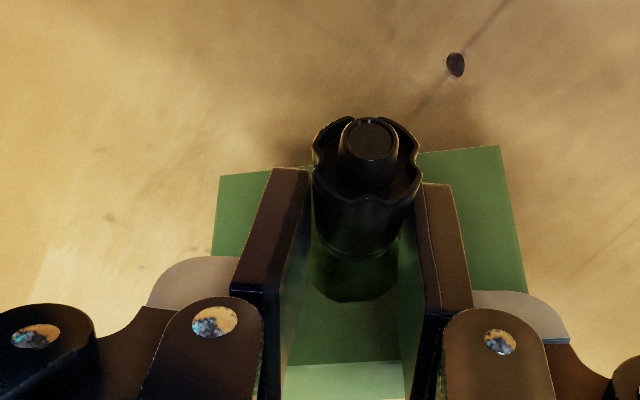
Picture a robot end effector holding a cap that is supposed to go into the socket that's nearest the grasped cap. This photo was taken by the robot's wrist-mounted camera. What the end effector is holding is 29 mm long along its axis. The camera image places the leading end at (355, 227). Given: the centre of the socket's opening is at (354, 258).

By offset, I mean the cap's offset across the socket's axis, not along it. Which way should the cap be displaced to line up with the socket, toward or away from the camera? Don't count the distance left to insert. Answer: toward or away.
away

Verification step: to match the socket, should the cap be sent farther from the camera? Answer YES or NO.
YES

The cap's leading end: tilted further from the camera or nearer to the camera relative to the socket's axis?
further

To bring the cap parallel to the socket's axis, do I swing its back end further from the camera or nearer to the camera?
further

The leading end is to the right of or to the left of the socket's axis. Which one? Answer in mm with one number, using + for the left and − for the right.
-2.0

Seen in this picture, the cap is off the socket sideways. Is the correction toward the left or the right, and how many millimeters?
Toward the left, 2.0 mm

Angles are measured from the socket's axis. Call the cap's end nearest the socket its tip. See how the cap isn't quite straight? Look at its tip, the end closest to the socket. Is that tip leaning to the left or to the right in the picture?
Left

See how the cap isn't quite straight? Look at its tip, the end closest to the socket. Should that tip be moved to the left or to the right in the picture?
Right

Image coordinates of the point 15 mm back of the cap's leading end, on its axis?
(362, 185)

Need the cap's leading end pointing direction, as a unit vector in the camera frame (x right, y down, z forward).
[-0.03, 0.52, 0.85]

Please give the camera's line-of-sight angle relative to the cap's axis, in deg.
29

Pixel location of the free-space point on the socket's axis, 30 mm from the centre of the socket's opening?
(329, 180)

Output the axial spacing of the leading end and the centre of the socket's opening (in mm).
13.6

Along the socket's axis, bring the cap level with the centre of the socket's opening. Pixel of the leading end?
(364, 258)

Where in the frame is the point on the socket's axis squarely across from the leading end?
(344, 227)

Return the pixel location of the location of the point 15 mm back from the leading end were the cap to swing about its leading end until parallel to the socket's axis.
(342, 184)
